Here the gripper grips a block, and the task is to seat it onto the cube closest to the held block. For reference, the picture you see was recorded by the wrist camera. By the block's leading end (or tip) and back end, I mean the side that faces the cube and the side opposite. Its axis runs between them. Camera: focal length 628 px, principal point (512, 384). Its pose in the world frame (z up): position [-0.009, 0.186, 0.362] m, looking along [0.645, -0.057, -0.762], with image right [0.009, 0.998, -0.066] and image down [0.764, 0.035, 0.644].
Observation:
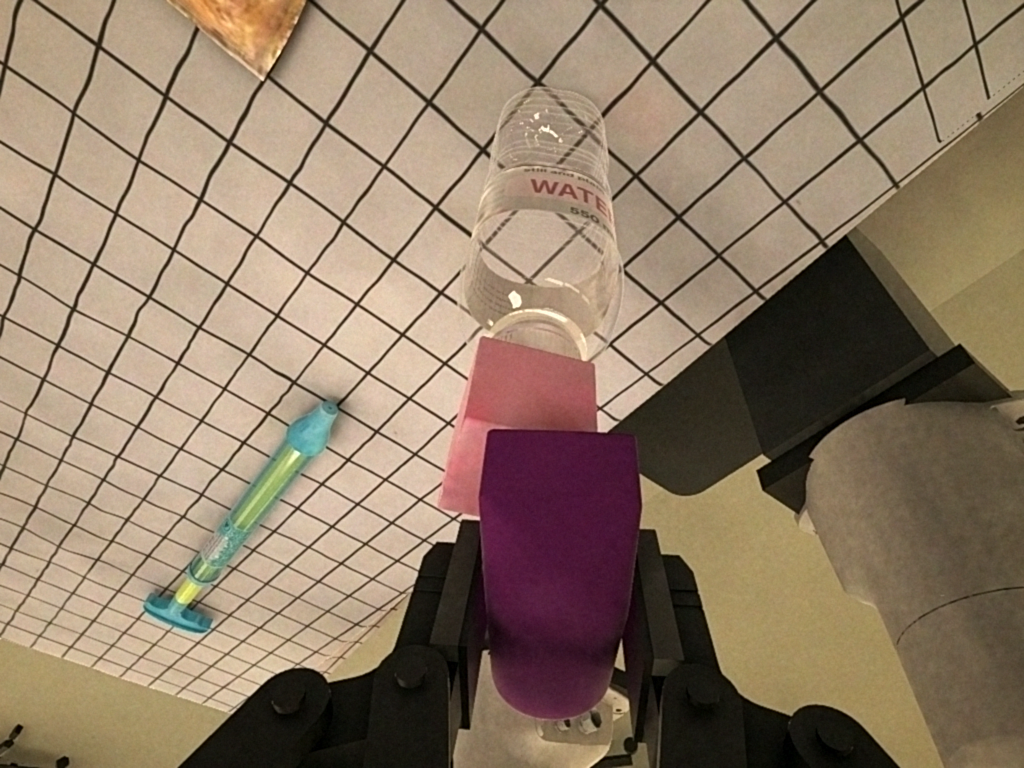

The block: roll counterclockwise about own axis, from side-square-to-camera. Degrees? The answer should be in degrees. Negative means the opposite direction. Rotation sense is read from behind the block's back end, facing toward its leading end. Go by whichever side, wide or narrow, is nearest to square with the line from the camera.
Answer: -0.9
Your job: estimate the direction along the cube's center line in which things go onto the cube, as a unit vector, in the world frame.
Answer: [0.00, 0.00, -1.00]
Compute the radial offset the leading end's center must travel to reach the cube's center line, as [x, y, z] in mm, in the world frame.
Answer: [-0.3, -11.0, 0.0]
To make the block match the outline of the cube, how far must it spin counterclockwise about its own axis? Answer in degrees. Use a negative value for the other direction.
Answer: -15.3
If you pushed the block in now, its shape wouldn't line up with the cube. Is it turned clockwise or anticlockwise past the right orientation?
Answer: It's turned anticlockwise past it.
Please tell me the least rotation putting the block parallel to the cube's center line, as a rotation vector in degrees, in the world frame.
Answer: [-1, -4, 0]
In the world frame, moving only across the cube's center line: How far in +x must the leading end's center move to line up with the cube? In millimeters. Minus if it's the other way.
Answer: -0.3
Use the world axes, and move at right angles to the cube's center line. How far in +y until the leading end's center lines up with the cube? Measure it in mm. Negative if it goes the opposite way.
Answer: -11.0
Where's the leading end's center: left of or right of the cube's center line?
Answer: Right
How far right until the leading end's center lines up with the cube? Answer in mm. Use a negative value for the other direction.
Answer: -11.0
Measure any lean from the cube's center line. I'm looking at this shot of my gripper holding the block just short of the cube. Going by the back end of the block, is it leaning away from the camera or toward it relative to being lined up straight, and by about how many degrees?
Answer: Away from the camera, 4.1°
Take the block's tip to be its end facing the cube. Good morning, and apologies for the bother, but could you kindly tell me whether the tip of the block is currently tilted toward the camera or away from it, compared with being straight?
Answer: Toward
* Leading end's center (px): (556, 515)
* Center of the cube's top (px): (513, 481)
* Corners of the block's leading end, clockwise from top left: (486, 425), (637, 432), (609, 583), (496, 576)
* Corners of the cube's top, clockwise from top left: (462, 417), (600, 450), (556, 536), (435, 510)
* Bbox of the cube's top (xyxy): [435, 417, 600, 536]
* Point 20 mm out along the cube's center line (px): (507, 548)
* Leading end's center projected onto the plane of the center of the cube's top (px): (556, 484)
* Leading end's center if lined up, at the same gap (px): (510, 512)
